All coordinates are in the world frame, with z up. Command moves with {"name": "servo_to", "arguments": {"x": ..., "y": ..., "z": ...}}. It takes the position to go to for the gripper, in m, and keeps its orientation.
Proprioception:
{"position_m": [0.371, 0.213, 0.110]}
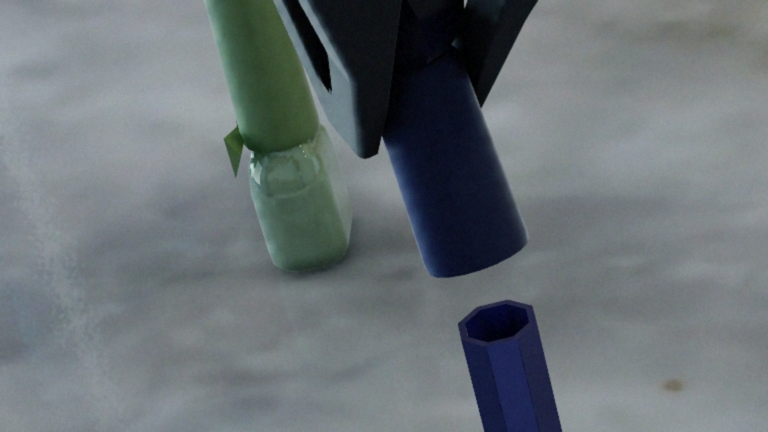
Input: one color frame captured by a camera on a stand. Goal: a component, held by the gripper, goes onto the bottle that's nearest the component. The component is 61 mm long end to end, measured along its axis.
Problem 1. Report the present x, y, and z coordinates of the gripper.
[0.371, 0.213, 0.110]

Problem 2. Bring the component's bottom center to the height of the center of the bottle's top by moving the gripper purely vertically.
{"name": "servo_to", "arguments": {"x": 0.371, "y": 0.213, "z": 0.095}}

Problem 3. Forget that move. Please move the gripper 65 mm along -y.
{"name": "servo_to", "arguments": {"x": 0.371, "y": 0.148, "z": 0.110}}
